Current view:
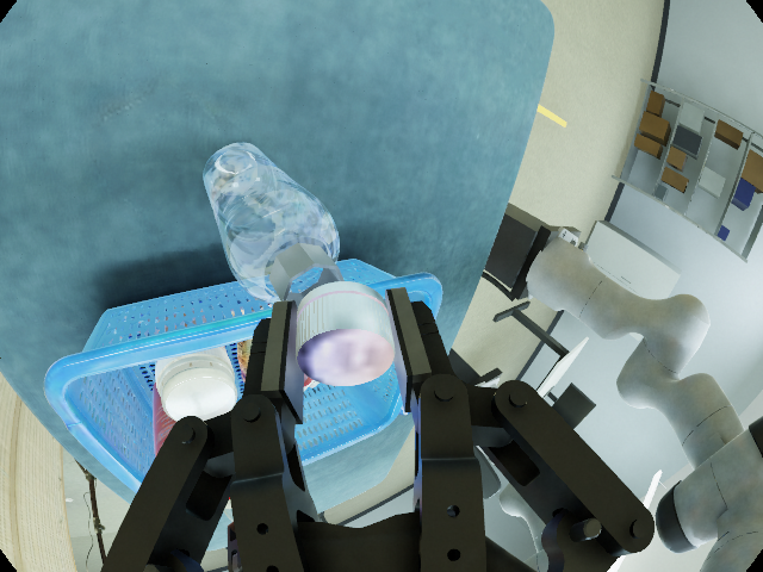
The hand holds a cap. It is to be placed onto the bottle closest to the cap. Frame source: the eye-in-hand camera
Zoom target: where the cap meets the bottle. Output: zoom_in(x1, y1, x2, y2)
zoom_in(270, 230, 440, 400)
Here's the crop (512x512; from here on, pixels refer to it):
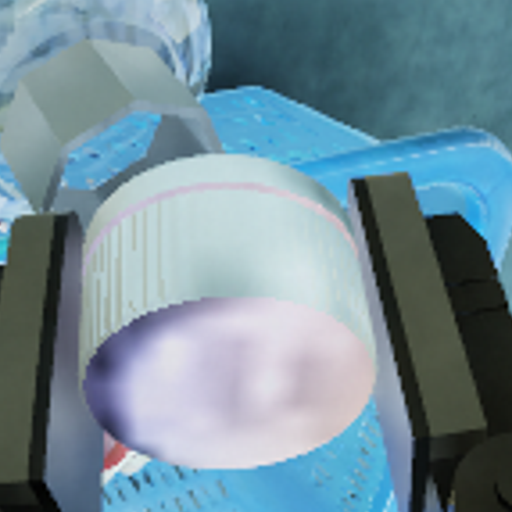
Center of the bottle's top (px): (137, 189)
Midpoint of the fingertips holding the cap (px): (221, 286)
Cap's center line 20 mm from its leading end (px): (229, 395)
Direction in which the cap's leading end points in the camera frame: [-0.13, -0.65, 0.75]
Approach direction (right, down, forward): [-0.54, -0.55, 0.64]

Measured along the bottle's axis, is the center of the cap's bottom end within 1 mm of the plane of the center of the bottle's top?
No
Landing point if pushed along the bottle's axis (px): (162, 182)

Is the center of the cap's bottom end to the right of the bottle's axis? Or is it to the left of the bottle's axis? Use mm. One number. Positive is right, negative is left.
+3

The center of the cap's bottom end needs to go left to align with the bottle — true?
Yes
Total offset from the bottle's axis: 4 mm
